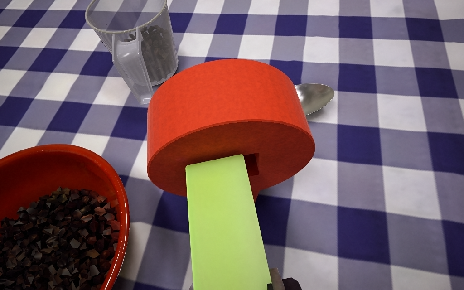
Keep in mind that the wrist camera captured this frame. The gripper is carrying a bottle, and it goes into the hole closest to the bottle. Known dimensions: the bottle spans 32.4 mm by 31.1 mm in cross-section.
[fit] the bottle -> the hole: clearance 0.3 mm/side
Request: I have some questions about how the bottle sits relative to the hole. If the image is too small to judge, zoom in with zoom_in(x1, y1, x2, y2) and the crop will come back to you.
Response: zoom_in(90, 50, 330, 290)
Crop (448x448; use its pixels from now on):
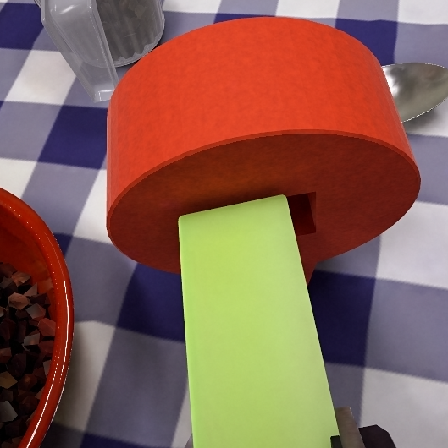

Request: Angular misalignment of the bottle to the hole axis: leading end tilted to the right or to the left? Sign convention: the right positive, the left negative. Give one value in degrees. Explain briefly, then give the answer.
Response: Leading end at (239, 226)
50 mm back along its center line: (264, 391)
If it were straight, that would be at (263, 395)
The difference has a component of 2.6 px to the right
At about 3.81 px/mm, that's 2.6 / 3.81 = 0.7 mm
Its rear end leans asin(0.7 / 50) = 1° that way, so its leading end points to the left
Answer: -1

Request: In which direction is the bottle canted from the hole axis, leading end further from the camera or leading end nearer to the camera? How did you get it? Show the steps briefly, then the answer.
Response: Leading end at (239, 226)
50 mm back along its center line: (264, 391)
If it were straight, that would be at (263, 395)
The difference has a component of 2.4 px nearer to the camera
At about 0.51 px/mm, that's 2.4 / 0.51 = 4.7 mm
Its rear end leans asin(4.7 / 50) = 5° that way, so its leading end points further from the camera
Answer: further

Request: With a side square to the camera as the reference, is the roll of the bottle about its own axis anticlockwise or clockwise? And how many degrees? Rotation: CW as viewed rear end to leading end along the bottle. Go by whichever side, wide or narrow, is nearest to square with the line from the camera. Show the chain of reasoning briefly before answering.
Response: Across its leading end, its midline runs from (192, 236) to (287, 216)
Square to the camera, that would run from (191, 234) to (287, 218)
So it's rolled about 5° anticlockwise
Answer: 5 degrees anticlockwise

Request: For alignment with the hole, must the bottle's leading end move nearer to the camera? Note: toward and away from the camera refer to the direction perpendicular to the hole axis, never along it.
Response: no

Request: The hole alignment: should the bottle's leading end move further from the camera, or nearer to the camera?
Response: further

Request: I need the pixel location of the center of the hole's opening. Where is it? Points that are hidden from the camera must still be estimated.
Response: (267, 222)

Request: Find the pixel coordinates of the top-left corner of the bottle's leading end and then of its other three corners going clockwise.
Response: (179, 211), (283, 190), (291, 238), (202, 256)

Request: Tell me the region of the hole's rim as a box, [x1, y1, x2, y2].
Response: [209, 191, 316, 248]

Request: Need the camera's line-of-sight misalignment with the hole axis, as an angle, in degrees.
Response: 65

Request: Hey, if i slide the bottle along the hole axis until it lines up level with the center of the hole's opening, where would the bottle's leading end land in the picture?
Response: (238, 217)

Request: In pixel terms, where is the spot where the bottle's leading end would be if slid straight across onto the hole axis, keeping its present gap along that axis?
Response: (268, 230)
